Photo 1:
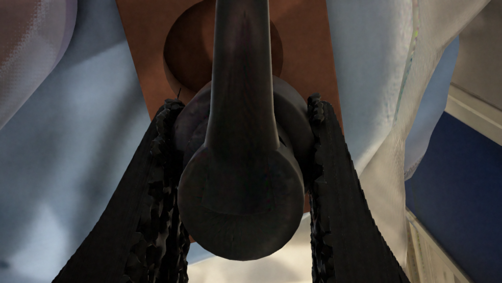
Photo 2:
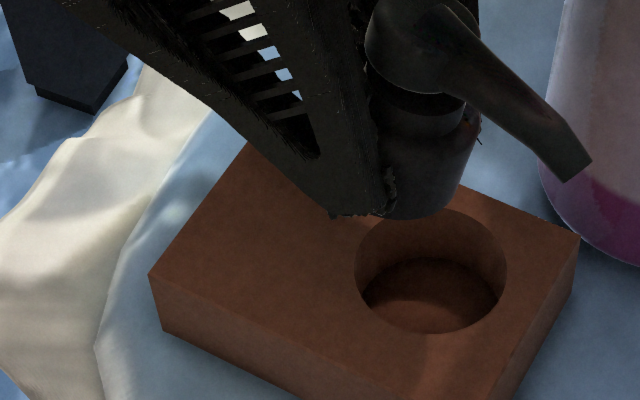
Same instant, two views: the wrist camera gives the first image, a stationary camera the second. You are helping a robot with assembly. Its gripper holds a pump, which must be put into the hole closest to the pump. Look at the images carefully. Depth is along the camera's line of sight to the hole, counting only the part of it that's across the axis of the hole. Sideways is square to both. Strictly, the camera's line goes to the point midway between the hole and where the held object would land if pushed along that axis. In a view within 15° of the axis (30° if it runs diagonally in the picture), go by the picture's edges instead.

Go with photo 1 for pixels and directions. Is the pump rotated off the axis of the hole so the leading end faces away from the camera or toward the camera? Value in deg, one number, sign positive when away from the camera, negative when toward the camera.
13
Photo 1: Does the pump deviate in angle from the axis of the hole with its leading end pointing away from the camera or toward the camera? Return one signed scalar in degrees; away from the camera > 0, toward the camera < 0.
13
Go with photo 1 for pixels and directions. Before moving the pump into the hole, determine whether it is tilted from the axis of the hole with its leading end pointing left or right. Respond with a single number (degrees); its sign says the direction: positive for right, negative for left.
9
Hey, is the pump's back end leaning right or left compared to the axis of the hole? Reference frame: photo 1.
left
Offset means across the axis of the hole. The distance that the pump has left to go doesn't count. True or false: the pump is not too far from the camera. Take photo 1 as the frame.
False
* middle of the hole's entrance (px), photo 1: [224, 59]
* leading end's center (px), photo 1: [248, 137]
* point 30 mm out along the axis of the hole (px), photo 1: [240, 91]
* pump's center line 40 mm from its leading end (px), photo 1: [228, 199]
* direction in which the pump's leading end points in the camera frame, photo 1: [0.07, -0.25, 0.97]
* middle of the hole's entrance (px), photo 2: [430, 268]
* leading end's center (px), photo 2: [385, 163]
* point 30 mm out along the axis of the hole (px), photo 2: [432, 187]
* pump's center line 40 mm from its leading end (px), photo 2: [438, 19]
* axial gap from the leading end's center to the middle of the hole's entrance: 0.031 m
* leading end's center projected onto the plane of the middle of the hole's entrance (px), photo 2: [387, 247]
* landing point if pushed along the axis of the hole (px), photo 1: [230, 97]
